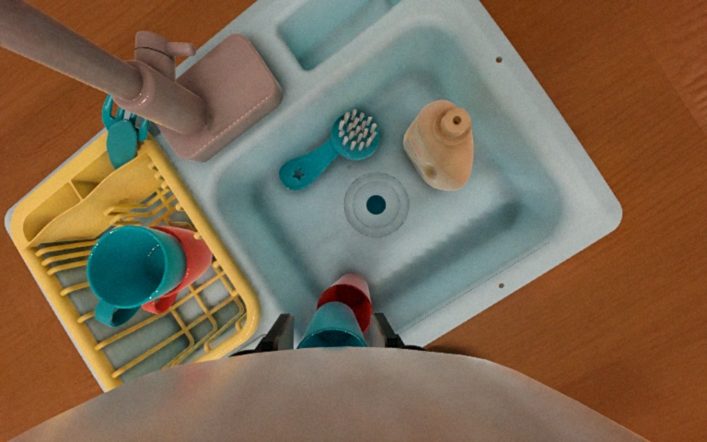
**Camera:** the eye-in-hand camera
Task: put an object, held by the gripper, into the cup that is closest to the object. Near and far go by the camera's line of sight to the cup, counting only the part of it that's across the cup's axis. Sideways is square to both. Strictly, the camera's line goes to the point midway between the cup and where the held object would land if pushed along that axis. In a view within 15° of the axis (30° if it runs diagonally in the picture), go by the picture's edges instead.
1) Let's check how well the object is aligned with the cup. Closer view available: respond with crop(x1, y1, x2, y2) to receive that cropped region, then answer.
crop(260, 250, 390, 380)
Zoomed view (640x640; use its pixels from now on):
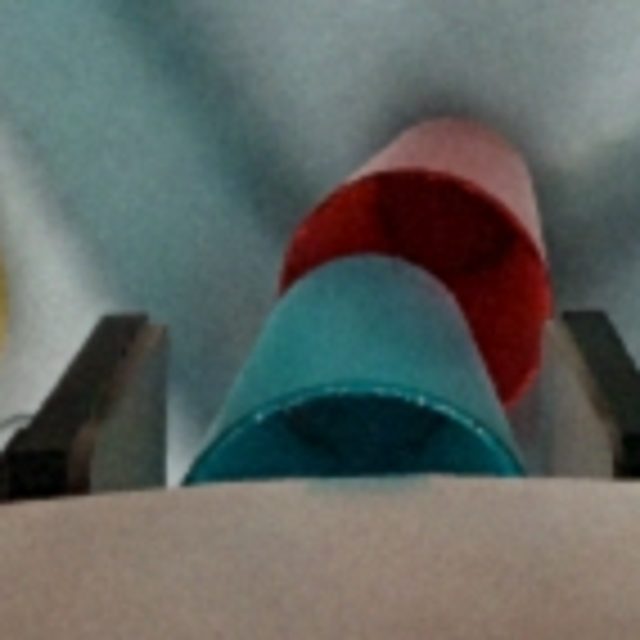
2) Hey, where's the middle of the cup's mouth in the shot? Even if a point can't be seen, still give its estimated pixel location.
(413, 306)
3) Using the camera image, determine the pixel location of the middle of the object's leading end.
(367, 357)
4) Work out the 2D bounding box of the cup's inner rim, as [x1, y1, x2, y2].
[286, 177, 543, 433]
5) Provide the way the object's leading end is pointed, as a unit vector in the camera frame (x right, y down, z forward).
[-0.05, -0.04, 1.00]
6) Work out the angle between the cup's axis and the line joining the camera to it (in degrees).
23
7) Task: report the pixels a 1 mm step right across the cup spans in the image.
6.7
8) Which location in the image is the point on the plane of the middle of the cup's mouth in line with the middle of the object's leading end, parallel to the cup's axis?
(372, 344)
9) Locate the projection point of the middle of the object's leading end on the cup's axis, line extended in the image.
(409, 318)
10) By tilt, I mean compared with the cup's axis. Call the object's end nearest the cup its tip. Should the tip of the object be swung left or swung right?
It should be swung right.
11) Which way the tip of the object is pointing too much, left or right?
It points too much to the left.
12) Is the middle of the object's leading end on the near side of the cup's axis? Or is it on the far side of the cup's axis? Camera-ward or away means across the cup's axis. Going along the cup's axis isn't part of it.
Far side
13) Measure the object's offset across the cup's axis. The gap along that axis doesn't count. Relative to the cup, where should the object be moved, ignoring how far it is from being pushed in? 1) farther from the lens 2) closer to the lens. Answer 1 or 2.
2
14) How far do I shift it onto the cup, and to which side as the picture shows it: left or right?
3.6 mm to the right
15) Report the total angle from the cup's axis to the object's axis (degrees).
9
